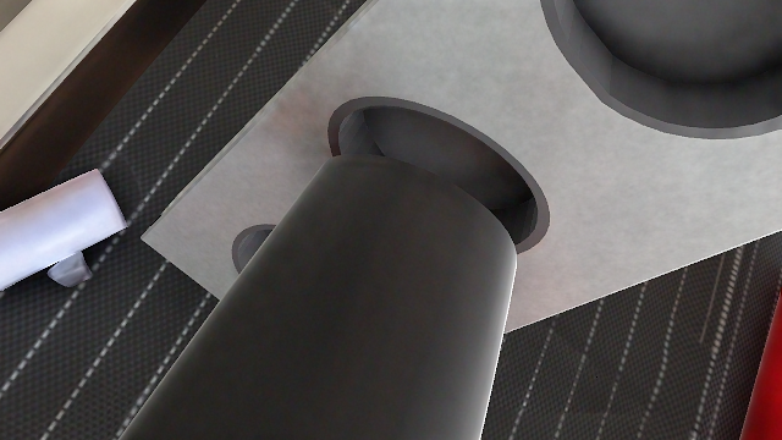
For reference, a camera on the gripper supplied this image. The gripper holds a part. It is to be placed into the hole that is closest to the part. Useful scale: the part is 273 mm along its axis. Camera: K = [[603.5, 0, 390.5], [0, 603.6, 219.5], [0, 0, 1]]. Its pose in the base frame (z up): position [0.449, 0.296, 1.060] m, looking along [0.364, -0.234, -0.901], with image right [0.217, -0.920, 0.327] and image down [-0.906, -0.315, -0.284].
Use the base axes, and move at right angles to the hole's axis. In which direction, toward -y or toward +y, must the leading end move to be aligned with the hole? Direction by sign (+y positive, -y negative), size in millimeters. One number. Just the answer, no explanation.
0.4

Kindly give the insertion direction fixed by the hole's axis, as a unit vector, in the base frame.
[0.90, -0.23, -0.36]

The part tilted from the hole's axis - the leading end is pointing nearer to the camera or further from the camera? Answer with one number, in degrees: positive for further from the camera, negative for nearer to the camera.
0

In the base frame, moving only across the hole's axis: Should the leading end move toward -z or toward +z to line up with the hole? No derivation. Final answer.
+z

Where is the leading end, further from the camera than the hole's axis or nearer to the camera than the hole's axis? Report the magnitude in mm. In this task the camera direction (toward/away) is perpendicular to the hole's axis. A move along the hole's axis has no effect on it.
Further, 4.1 mm

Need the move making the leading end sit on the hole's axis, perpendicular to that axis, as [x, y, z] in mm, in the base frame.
[1.6, 0.4, 3.7]

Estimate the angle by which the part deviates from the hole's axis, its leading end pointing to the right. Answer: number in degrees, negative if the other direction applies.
1
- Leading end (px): (416, 224)
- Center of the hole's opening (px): (434, 182)
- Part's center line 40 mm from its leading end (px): (342, 387)
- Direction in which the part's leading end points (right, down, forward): [0.32, -0.63, 0.71]
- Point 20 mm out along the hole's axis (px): (408, 247)
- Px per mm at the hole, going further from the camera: 3.7
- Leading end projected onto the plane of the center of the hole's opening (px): (428, 195)
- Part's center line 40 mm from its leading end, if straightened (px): (348, 391)
